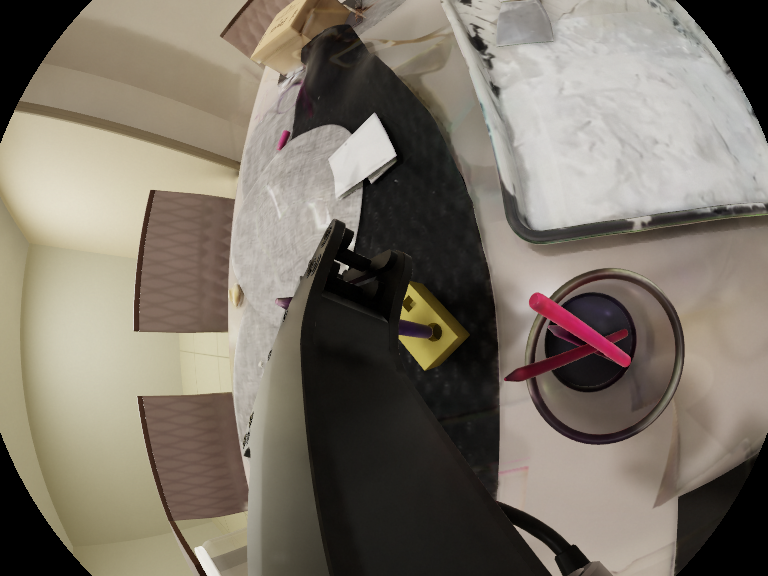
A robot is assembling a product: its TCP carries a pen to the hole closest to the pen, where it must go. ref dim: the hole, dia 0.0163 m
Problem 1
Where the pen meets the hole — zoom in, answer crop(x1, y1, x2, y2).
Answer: crop(360, 290, 460, 390)
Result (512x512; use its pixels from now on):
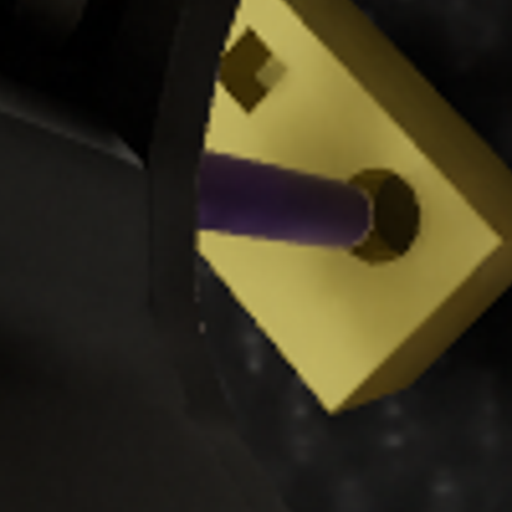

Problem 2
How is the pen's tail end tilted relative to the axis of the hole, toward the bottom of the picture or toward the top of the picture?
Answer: Up

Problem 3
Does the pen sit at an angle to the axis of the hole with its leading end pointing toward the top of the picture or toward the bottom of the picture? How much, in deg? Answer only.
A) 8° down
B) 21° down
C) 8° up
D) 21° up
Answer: A

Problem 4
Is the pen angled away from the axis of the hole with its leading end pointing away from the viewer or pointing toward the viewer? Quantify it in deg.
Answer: Toward, 2°

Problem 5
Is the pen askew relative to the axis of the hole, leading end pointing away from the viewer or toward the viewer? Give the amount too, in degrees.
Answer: Toward, 2°

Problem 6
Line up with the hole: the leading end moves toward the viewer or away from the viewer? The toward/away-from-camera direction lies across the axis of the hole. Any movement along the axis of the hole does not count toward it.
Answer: Toward

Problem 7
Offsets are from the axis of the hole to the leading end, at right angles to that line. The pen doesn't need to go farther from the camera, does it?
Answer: No, it doesn't.

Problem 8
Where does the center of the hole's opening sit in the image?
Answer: (376, 216)

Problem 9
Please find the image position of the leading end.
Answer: (350, 216)

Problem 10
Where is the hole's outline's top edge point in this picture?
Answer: (371, 167)

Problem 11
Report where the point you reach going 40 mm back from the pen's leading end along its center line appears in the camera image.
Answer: (212, 192)

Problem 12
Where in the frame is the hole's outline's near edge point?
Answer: (420, 211)

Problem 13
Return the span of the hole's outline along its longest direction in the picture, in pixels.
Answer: 97 px

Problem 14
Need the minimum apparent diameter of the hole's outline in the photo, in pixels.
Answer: 86 px

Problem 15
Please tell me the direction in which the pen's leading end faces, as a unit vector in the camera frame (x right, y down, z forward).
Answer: [0.62, 0.21, 0.76]

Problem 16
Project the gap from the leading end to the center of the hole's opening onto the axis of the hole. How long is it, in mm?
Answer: 3.9 mm

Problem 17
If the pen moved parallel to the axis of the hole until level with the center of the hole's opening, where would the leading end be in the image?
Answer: (360, 215)
